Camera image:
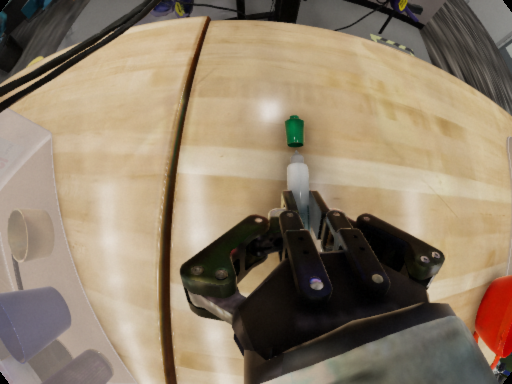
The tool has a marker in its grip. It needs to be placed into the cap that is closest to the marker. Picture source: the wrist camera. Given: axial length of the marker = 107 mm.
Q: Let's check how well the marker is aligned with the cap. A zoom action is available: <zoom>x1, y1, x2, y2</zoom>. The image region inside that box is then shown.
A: <zoom>240, 130, 340, 230</zoom>
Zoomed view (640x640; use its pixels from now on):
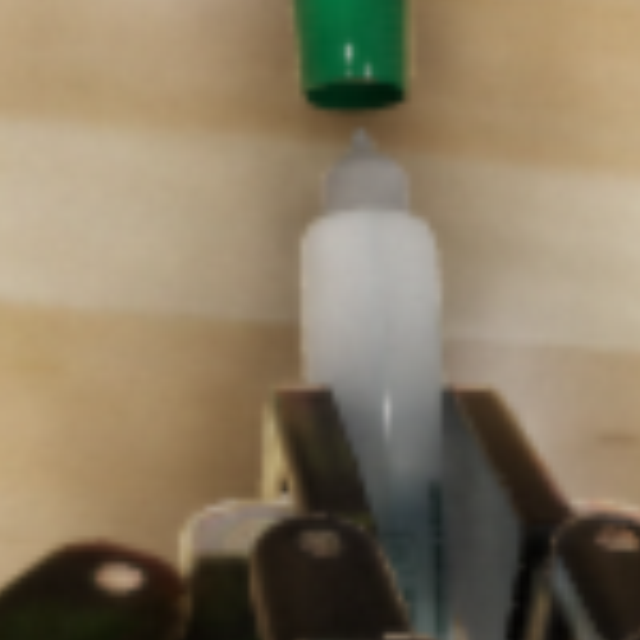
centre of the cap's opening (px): (354, 95)
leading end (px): (359, 130)
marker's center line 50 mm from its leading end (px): (380, 495)
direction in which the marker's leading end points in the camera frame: [0.01, -0.96, 0.29]
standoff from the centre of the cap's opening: 5.7 mm
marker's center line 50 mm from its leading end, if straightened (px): (365, 505)
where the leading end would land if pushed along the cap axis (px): (358, 90)
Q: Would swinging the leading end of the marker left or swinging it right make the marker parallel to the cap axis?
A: right
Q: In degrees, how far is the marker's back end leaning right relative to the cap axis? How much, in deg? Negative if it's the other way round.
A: +2
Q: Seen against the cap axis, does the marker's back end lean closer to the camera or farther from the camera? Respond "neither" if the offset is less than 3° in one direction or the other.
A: closer
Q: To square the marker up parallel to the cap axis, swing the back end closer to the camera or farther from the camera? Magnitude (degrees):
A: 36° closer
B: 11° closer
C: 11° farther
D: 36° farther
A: C
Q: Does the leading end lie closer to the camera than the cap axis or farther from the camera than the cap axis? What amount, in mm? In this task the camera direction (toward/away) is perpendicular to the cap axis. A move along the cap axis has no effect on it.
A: Unclear from this view: probably between 9.0 mm closer and 3.0 mm farther. A closer look or another angle would help.
